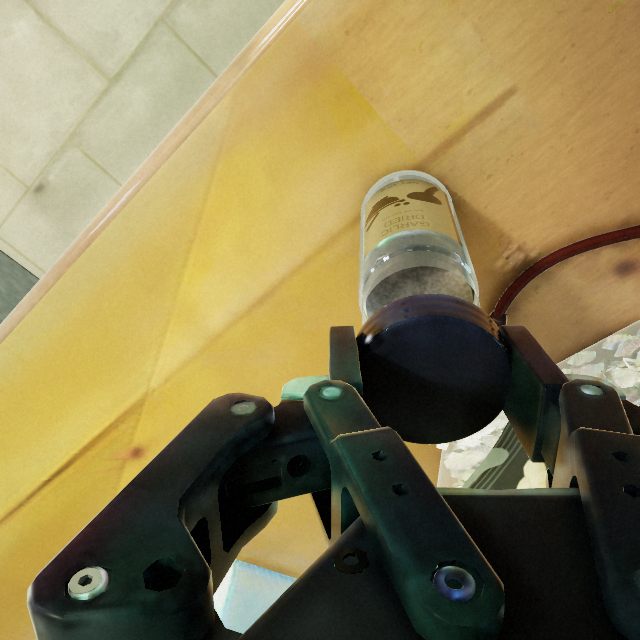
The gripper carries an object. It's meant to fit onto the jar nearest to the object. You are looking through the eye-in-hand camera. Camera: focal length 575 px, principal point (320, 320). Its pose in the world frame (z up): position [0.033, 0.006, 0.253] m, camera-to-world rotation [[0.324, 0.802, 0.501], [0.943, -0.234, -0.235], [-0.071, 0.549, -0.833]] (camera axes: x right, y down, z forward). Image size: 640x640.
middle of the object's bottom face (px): (427, 359)
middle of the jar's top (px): (418, 305)
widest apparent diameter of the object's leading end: 153 px
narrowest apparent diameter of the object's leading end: 124 px
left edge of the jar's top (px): (366, 312)
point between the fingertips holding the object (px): (424, 355)
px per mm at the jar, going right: 2.9
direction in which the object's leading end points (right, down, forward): [0.08, -0.52, 0.85]
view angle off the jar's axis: 32 degrees
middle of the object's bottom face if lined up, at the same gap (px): (426, 364)
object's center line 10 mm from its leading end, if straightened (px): (430, 380)
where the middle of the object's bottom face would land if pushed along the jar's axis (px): (419, 300)
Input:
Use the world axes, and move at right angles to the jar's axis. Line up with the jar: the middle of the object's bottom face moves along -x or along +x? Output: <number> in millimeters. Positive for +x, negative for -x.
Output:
+2
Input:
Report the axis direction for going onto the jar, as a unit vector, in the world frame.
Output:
[0.00, 0.00, -1.00]
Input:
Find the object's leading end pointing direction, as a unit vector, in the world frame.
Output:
[0.04, 0.00, -1.00]
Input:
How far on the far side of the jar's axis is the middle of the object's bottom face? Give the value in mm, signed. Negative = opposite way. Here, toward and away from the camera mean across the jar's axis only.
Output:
-2
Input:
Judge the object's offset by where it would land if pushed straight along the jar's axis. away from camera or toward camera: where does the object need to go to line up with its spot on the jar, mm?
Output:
away from camera, 2 mm
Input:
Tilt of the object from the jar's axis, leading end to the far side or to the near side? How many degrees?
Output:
far side, 2 degrees
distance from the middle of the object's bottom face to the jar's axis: 2 mm
